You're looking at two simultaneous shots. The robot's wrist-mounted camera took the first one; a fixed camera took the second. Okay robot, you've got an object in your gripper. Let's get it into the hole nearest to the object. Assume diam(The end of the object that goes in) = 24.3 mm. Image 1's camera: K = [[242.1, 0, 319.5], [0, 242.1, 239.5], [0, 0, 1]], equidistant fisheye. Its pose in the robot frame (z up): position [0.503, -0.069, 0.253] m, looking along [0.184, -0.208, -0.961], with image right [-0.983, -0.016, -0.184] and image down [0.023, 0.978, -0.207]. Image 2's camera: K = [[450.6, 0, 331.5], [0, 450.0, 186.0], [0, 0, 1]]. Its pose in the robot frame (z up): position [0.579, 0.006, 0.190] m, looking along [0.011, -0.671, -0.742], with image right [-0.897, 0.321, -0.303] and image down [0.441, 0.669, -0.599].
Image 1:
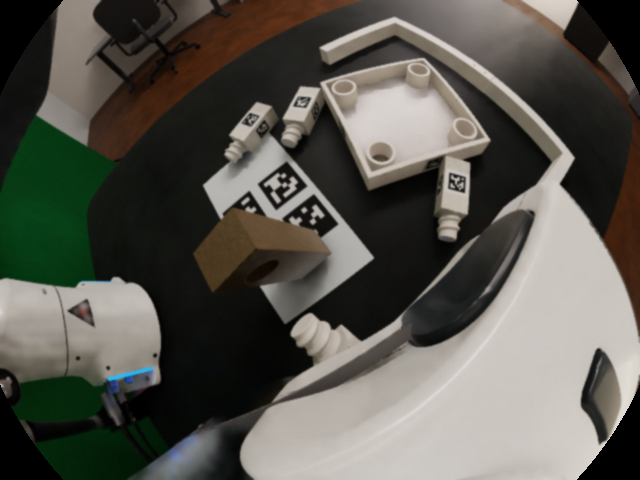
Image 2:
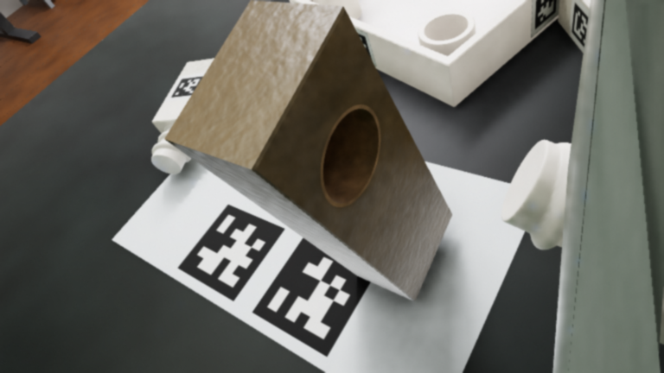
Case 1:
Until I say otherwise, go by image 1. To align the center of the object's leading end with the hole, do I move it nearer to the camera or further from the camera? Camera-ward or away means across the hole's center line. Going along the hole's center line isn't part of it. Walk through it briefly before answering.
Image 1: leading end at (301, 324), hole at (262, 271)
Image 2: leading end at (522, 180), hole at (352, 157)
Let g be the gap along the axis, d the offset away from image 1's camera, and s the offset to the right in image 1
s ≈ 1.8 mm
In image 1 it looks 40.7 mm out along the axis: 0.95 g + 0.3 d = 40.7
In image 2 it looks -5.0 mm across the axis (down is positive): 0.77 d - 0.64 s = -5.0
Solving: g = 44.4 mm, d = -5.0 mm
Answer: further
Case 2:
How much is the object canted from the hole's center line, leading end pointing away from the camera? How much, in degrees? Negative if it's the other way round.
-22
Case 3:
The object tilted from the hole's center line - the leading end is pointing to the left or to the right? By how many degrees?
left, 13°
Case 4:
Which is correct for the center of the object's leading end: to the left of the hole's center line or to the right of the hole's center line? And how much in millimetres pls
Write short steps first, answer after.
Leading end at (301, 324), hole at (262, 271)
Gap along the axis ≈ 44.4 mm
Pushed straight in, it lands at (263, 268)
Its miss has a component of 2.6 px to the right
Scale that way ≈ 1.47 px/mm
Offset = 2.6 / 1.47 = 1.8 mm
Answer: right, 1.8 mm
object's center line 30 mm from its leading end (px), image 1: (333, 351)
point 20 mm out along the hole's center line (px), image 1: (278, 296)
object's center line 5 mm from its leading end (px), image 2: (544, 190)
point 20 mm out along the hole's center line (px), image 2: (418, 175)
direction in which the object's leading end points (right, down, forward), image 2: [-0.90, -0.41, 0.14]
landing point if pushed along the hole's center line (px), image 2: (354, 138)
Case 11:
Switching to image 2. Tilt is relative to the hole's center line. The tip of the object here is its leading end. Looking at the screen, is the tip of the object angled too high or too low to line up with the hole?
Too high
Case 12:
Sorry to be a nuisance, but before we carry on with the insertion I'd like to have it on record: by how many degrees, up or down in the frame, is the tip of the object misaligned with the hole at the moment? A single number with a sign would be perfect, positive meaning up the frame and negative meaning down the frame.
+9°
